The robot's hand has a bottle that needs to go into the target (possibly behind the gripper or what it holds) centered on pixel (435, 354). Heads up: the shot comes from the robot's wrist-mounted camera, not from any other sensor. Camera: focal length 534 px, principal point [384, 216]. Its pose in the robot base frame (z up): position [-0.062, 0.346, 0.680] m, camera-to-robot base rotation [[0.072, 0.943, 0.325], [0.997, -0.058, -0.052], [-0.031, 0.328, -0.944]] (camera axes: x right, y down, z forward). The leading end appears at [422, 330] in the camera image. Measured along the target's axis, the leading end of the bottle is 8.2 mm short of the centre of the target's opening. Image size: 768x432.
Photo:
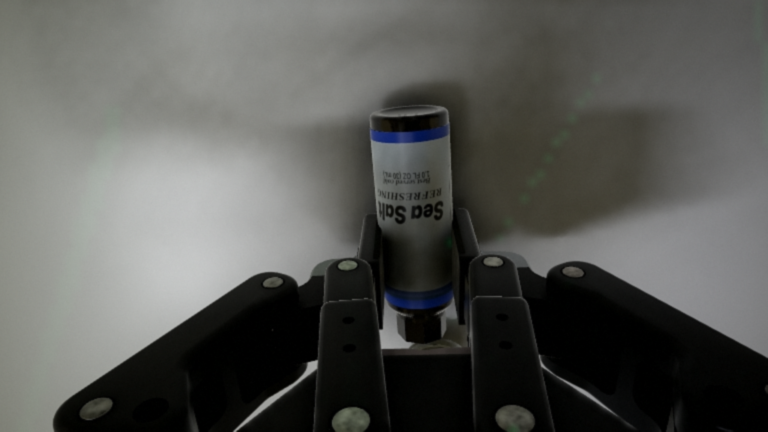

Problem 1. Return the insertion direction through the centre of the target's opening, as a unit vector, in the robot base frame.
[1.00, 0.00, 0.00]
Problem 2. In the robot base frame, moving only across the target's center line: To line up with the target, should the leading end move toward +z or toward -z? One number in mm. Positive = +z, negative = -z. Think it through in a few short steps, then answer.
Move to the right ≈ 4.1 mm, along [0.00, 1.00, 0.02]
Move further from the camera ≈ -1.8 mm, along [0.00, 0.02, -1.00]
z: 4.1 × 0.02 + -1.8 × -1.0 = 1.9 mm
So: 1.9
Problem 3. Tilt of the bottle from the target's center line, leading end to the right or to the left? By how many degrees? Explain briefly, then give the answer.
Leading end at [422, 330]
50 mm back along its center line: [413, 190]
If it were straight, that would be at [414, 189]
The difference has a component of 0.9 px to the left
At about 3.24 px/mm, that's 0.9 / 3.24 = 0.3 mm
Its rear end leans asin(0.3 / 50) = 0° that way
So: 0 degrees
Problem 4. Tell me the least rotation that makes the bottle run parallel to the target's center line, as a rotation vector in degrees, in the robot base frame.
[0, 0, 0]
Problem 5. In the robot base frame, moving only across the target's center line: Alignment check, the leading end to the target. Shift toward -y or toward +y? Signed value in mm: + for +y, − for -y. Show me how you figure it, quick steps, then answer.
Move to the right ≈ 4.1 mm, along [0.00, 1.00, 0.02]
Move further from the camera ≈ -1.8 mm, along [0.00, 0.02, -1.00]
y: 4.1 × 1.0 + -1.8 × 0.02 = 4.1 mm
So: 4.1
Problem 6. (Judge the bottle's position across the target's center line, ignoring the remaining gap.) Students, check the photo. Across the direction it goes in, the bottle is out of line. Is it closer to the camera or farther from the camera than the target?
Farther
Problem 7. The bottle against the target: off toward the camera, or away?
away
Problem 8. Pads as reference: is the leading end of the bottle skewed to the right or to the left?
right
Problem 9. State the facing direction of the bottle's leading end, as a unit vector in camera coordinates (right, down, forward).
[0.08, 0.94, 0.33]
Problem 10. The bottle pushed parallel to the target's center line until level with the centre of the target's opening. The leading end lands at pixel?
[423, 351]
